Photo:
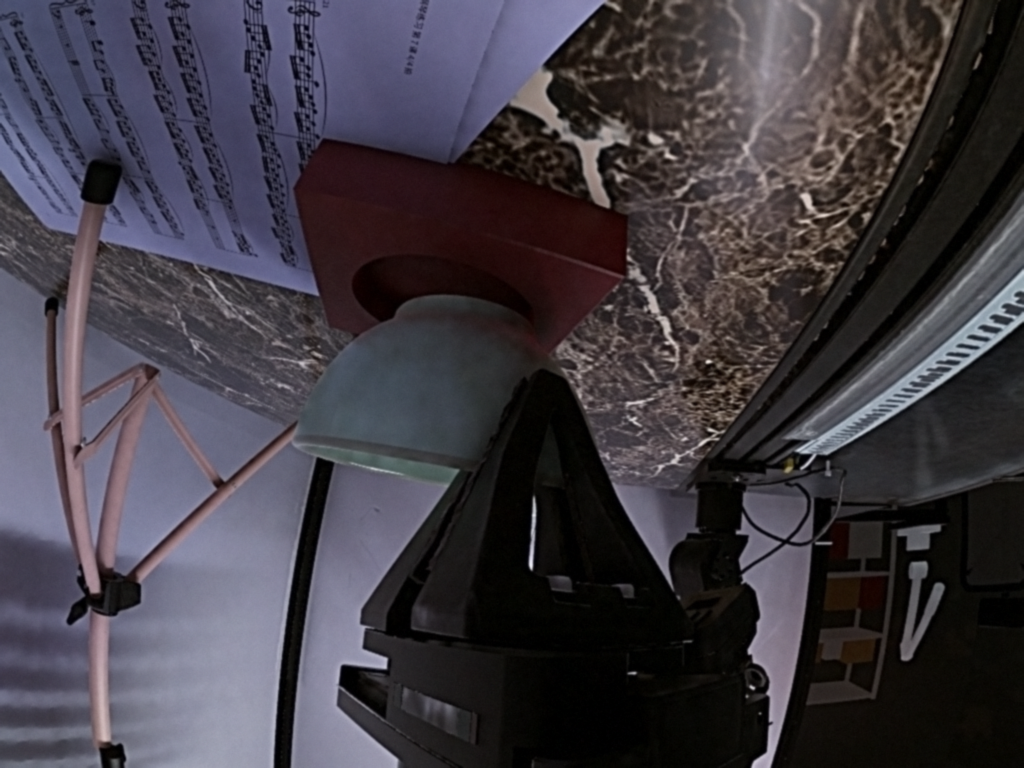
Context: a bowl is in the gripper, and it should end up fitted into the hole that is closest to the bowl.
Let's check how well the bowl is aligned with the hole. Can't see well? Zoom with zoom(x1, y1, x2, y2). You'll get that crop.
zoom(240, 180, 660, 600)
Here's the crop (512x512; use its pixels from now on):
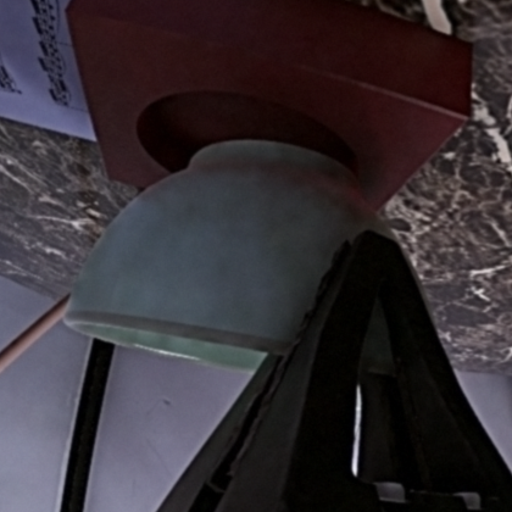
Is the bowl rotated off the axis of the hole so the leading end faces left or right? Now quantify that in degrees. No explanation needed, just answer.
Left, 3 degrees
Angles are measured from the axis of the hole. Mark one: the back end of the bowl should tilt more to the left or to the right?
left
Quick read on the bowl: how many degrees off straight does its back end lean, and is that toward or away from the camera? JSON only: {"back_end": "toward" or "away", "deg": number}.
{"back_end": "away", "deg": 3}
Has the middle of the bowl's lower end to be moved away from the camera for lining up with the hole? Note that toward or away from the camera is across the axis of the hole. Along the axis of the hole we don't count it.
No
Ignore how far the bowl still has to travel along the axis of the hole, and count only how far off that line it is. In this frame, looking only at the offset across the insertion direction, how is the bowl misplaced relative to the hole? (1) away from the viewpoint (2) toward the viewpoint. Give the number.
1
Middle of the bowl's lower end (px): [274, 178]
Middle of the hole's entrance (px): [245, 157]
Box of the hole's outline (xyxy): [136, 90, 359, 205]
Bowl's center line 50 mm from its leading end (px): [251, 326]
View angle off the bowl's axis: 67 degrees
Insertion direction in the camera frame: [0.16, -0.93, 0.33]
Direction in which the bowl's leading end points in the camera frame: [0.12, -0.95, 0.28]
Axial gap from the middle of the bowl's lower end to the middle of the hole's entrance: 3.2 mm
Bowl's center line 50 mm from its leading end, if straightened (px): [243, 323]
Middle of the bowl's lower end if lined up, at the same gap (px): [243, 165]
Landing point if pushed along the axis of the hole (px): [276, 170]
